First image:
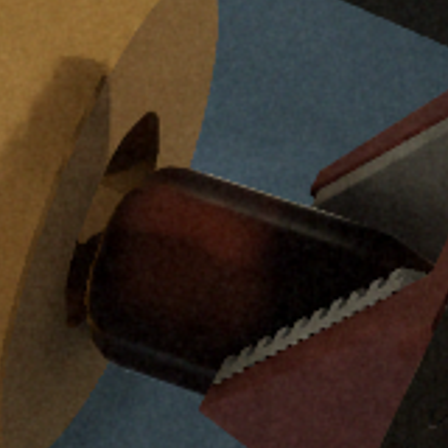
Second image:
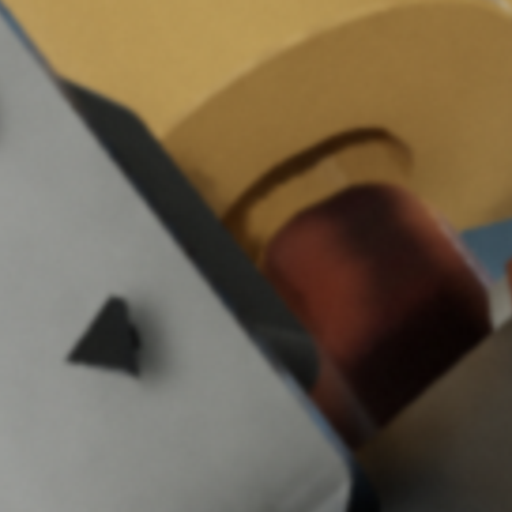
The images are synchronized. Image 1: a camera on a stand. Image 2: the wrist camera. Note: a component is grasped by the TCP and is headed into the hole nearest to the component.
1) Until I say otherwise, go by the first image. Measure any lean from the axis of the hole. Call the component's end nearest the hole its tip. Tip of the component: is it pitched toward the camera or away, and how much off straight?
Away, 4°
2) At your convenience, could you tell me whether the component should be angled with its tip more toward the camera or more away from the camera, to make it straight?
Toward
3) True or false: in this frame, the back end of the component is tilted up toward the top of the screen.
True
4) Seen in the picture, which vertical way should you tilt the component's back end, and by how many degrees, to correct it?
Down, 2°
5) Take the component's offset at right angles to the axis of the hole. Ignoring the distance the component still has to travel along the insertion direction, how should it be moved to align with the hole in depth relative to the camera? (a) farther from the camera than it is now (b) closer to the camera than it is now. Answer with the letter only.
b
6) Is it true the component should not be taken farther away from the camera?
Yes
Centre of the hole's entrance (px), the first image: (112, 220)
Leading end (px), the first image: (113, 254)
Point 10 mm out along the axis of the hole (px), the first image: (186, 248)
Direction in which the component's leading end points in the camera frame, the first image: [-0.90, -0.31, 0.30]
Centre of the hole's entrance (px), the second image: (309, 218)
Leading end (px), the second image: (324, 241)
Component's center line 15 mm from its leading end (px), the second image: (390, 333)
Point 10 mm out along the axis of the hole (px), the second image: (356, 281)
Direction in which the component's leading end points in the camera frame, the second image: [-0.53, -0.71, 0.46]
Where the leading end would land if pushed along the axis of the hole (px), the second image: (320, 236)
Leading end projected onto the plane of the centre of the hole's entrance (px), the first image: (107, 252)
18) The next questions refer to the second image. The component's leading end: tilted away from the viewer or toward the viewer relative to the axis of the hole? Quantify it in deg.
Away, 4 degrees
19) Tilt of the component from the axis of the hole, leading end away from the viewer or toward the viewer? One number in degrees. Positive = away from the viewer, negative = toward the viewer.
4
